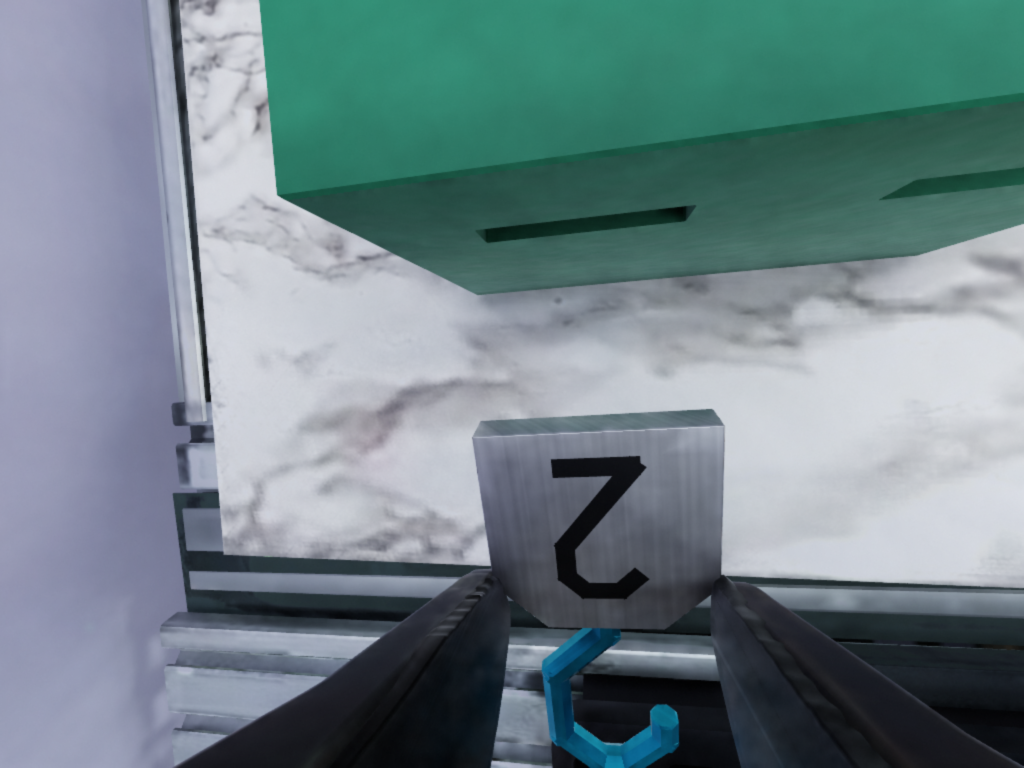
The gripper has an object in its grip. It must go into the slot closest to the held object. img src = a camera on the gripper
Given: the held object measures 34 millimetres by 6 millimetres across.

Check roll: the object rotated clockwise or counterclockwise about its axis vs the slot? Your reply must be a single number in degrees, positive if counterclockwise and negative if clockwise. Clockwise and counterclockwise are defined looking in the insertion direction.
-1
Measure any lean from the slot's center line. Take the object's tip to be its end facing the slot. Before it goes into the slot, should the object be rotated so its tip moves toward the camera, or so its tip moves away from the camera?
It should be rotated so its tip moves away from the camera.
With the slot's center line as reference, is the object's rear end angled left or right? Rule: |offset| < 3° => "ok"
ok
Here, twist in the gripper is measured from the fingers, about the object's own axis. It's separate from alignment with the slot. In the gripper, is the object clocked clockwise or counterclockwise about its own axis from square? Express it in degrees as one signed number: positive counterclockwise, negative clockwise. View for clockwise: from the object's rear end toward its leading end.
-2
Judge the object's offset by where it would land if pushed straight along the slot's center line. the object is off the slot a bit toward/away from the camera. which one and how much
toward, 22 mm
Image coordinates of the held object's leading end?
(592, 422)
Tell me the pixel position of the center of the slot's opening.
(582, 225)
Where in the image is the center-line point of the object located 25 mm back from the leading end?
(602, 569)
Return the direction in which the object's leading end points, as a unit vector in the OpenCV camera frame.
[-0.11, -0.95, -0.30]
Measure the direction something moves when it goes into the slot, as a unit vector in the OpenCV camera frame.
[-0.07, -1.00, -0.06]
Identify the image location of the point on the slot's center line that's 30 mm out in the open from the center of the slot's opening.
(591, 388)
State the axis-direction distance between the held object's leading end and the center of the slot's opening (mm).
33
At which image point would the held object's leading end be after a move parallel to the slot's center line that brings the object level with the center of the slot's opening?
(579, 183)
